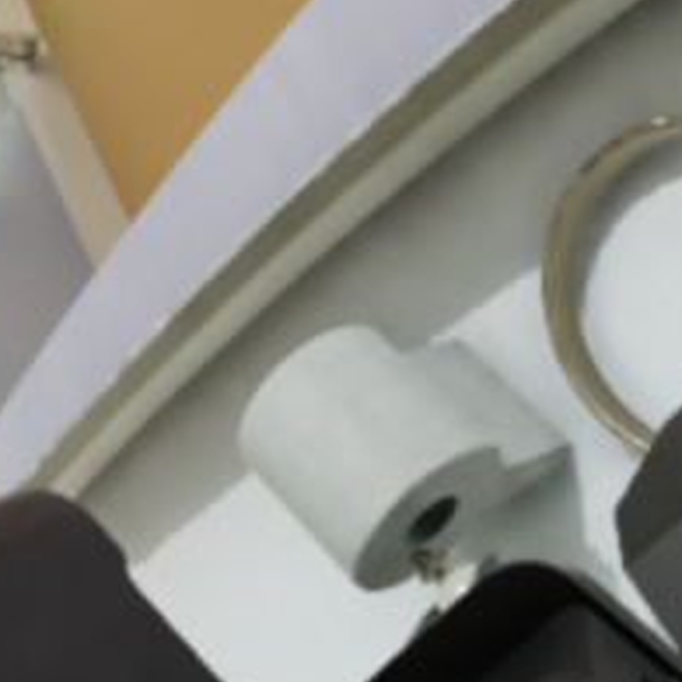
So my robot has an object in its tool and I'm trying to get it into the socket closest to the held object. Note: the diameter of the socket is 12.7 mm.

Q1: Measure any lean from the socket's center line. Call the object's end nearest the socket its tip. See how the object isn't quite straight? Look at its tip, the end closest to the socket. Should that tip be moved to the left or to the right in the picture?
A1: Right
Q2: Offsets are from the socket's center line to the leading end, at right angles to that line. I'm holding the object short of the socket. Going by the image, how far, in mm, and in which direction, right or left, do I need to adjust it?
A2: 5.9 mm, right
